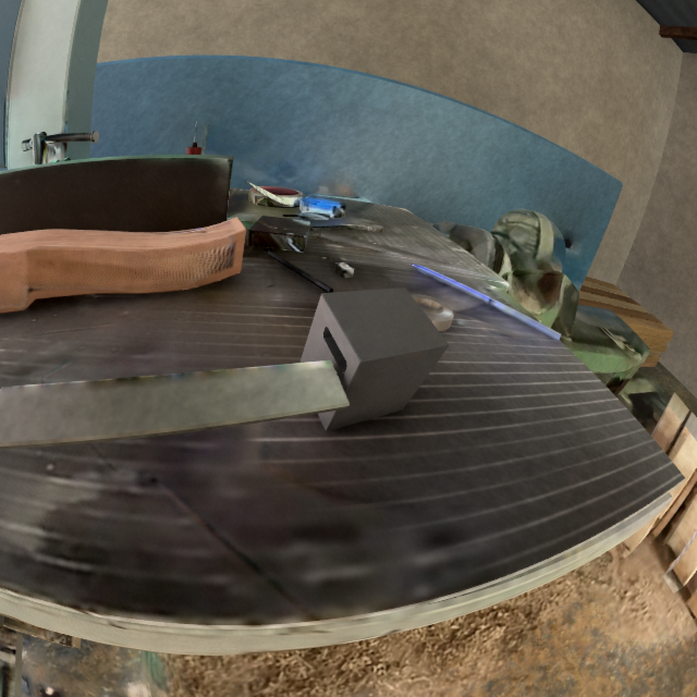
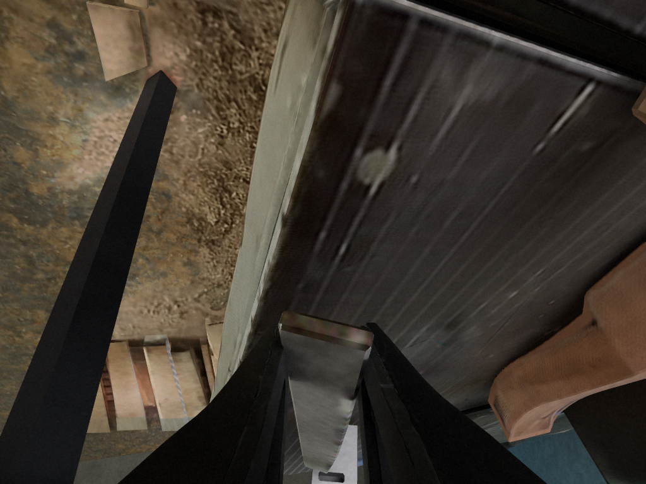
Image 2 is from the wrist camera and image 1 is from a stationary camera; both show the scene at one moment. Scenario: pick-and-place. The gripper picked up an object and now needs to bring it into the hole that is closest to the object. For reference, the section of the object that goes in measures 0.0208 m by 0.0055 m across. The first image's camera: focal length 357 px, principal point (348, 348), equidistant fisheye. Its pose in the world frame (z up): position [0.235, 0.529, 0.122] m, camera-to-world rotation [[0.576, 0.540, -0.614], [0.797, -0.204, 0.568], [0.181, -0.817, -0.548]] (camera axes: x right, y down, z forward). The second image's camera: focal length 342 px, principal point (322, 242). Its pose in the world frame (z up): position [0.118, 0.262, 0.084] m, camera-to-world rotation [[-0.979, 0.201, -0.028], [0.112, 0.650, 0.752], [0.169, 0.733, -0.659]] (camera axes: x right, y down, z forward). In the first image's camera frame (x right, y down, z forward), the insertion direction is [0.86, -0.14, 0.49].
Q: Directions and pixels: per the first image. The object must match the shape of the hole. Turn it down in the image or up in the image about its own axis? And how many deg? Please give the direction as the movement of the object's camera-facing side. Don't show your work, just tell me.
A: 11° up

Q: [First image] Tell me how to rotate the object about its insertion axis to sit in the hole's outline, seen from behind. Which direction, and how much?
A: Counterclockwise, 11 degrees

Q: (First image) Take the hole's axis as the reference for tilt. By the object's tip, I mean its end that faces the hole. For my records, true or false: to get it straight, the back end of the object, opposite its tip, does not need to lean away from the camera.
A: False

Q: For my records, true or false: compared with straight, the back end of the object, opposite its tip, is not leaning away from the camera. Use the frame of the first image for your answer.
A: True

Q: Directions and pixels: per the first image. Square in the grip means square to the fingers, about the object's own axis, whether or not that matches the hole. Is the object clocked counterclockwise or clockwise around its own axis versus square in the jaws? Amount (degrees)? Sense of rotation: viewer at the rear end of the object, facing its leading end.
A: 16° clockwise

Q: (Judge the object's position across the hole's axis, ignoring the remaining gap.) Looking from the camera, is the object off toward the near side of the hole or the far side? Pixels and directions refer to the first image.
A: Near side

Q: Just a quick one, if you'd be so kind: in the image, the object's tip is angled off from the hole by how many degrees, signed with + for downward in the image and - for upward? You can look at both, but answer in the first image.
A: +3°

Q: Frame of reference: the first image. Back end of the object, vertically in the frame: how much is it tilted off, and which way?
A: 3°, up
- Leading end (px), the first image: (340, 384)
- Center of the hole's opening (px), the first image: (334, 349)
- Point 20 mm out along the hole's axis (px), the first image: (289, 356)
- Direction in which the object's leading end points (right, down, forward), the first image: [0.85, -0.09, 0.52]
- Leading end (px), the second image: (316, 466)
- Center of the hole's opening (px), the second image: (331, 476)
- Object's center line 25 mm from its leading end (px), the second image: (316, 463)
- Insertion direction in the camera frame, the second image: [0.00, 0.67, 0.74]
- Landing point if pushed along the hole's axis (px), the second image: (316, 467)
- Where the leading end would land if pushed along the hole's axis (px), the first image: (343, 383)

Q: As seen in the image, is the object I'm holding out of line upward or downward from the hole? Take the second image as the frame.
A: upward

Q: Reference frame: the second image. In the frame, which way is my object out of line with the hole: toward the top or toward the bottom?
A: top

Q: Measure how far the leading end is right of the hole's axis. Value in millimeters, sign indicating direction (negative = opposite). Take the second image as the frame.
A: -13

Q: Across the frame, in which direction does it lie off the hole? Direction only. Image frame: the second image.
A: left

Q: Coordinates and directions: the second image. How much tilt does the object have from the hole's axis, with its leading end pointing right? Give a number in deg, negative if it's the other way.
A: -1

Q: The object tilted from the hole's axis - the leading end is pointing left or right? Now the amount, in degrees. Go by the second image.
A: 1° left
